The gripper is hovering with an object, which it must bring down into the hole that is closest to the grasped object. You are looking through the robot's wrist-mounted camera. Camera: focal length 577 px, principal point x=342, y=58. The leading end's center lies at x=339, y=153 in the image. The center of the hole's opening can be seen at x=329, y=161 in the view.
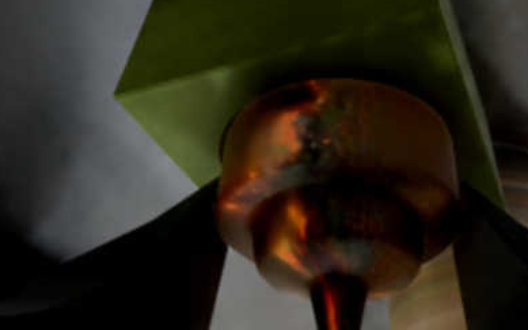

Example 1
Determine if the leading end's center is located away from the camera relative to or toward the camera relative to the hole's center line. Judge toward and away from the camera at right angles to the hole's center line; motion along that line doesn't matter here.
toward
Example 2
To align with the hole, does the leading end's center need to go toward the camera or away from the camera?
away
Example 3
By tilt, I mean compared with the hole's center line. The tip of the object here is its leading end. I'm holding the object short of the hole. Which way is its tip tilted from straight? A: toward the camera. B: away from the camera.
A
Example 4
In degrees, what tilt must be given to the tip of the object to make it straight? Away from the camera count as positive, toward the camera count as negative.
+2°
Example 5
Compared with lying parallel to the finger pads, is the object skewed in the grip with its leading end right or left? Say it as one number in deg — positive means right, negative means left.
-1
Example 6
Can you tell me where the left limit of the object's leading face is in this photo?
x=226, y=150
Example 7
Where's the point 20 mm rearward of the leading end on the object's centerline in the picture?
x=337, y=225
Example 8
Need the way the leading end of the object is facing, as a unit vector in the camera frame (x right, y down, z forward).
[0.01, -0.71, 0.71]
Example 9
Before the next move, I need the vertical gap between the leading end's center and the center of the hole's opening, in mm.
2.9
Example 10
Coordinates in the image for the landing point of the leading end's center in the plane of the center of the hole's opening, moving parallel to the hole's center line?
x=339, y=144
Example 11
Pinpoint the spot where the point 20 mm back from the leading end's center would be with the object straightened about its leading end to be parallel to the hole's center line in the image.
x=337, y=223
